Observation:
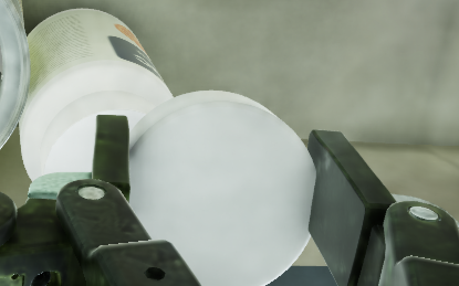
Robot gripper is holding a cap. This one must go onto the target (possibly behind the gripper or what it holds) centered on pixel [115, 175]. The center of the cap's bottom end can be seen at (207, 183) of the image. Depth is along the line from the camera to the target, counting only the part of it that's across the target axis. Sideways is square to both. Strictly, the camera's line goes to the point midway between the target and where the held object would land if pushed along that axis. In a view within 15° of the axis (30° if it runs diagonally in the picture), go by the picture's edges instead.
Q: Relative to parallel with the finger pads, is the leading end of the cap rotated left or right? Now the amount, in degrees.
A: right, 0.1°
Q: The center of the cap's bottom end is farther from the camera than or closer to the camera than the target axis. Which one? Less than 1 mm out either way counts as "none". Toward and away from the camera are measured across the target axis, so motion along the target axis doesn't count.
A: closer
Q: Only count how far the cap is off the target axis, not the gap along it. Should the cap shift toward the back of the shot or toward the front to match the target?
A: Toward the back
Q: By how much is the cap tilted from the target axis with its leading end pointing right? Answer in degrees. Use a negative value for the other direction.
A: 2.2
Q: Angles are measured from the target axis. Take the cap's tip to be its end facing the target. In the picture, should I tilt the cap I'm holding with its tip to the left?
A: Yes
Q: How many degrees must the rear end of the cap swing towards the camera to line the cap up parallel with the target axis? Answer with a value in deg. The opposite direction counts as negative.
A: -13.8
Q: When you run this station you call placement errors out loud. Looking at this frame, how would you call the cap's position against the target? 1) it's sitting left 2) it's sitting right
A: 2
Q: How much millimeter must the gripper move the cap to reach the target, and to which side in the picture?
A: 21.4 mm to the left
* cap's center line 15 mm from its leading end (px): (217, 202)
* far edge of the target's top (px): (141, 230)
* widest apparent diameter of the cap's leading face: 190 px
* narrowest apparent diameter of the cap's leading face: 180 px
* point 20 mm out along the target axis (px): (127, 211)
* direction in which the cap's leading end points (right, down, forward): [-0.04, -0.15, 0.99]
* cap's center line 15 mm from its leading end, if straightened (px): (225, 214)
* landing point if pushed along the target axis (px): (180, 136)
